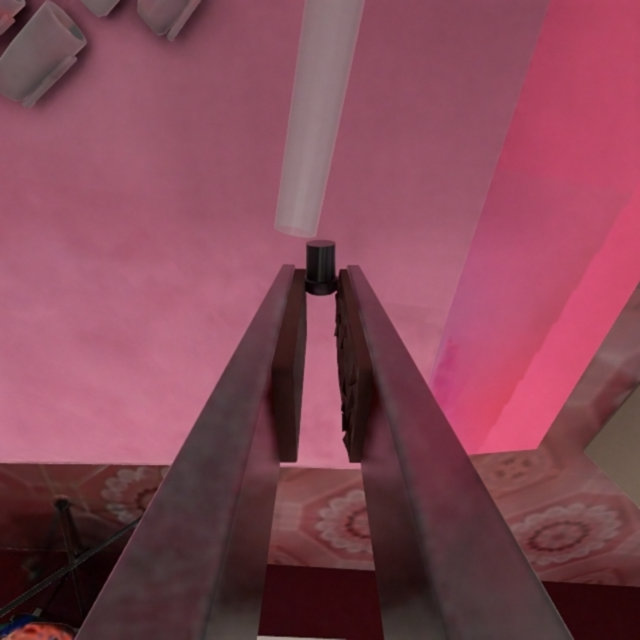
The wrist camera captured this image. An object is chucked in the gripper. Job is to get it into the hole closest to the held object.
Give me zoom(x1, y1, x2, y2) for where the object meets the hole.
zoom(240, 180, 400, 340)
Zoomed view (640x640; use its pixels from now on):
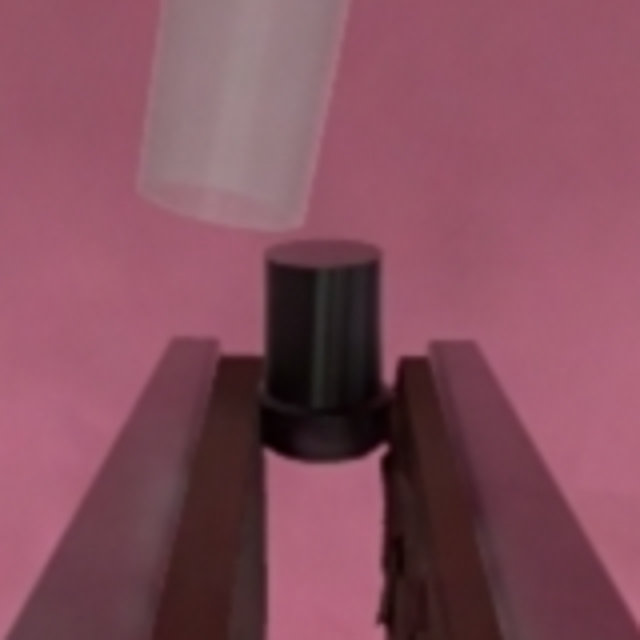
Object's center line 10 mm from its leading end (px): (323, 414)
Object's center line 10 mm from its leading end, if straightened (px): (288, 410)
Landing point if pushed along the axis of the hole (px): (328, 227)
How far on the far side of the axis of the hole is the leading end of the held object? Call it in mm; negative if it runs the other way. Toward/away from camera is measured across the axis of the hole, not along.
0
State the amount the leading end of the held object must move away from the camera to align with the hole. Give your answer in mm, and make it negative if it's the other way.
0
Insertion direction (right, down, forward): [0.21, -0.86, -0.47]
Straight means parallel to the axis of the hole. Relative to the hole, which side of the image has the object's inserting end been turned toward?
Left
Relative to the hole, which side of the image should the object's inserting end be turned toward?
Right
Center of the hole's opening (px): (220, 204)
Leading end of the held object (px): (322, 252)
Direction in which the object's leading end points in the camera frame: [-0.01, -0.88, -0.48]
